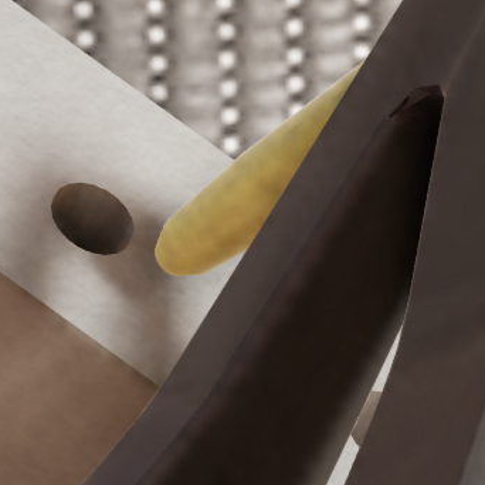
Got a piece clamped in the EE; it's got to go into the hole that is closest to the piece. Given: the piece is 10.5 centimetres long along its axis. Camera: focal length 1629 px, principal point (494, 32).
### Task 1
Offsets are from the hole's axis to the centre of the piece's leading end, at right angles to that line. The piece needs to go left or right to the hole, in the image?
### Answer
Left

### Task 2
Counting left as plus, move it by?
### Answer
7.1 mm

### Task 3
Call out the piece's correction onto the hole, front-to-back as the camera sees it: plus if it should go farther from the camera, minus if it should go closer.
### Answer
+4.6 mm

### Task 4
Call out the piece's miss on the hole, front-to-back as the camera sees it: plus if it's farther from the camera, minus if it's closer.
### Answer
-4.6 mm

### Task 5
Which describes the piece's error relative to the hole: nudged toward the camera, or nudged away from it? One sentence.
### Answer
It's nudged toward the camera.

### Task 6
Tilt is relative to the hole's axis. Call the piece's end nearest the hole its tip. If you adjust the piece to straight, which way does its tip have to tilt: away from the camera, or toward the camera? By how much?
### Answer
Toward the camera, 7 degrees

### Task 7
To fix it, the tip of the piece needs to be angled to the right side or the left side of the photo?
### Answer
It needs to be angled to the right side.

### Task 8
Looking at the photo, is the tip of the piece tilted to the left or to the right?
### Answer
To the left.

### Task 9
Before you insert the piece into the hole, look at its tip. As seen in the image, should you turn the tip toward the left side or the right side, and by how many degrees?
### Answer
The right side, 13 degrees
